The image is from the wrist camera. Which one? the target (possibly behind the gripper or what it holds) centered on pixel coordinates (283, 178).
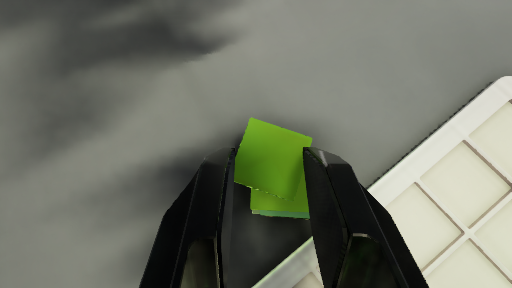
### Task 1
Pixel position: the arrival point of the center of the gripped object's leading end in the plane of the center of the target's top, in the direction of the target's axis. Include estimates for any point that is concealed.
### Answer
(271, 162)

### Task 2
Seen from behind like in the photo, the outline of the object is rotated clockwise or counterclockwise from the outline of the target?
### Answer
clockwise

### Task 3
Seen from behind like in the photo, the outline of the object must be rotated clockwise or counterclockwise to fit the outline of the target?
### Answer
counterclockwise

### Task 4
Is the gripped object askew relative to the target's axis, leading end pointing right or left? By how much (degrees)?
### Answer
Can't tell exactly from this view: probably between 16° left and 15° right. A closer look or another angle would help.

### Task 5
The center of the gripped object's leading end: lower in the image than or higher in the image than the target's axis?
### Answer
Higher

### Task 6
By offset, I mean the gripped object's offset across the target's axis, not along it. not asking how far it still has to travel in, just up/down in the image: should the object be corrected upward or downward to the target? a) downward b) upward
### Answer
a

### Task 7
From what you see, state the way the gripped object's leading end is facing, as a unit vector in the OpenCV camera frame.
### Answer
[-0.03, 0.23, 0.97]

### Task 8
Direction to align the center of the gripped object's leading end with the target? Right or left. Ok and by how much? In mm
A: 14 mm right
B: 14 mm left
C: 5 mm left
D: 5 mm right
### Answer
D

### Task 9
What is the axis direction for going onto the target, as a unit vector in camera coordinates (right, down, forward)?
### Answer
[0.08, 0.24, 0.97]

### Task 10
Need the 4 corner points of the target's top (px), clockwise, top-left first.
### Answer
(252, 146), (315, 147), (316, 213), (249, 210)

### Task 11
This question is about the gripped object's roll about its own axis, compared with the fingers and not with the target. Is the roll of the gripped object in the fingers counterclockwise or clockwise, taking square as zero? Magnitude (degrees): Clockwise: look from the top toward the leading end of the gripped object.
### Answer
17° clockwise

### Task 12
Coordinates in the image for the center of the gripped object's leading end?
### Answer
(270, 159)

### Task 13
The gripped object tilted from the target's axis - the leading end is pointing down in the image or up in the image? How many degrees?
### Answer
Can't tell exactly from this view: somewhere between 13° up and 18° down. A closer look or another angle would help.

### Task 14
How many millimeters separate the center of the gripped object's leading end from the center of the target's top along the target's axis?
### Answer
Hard to tell when looking along the axis: roughly 0 to 8 mm. A side view would settle it.
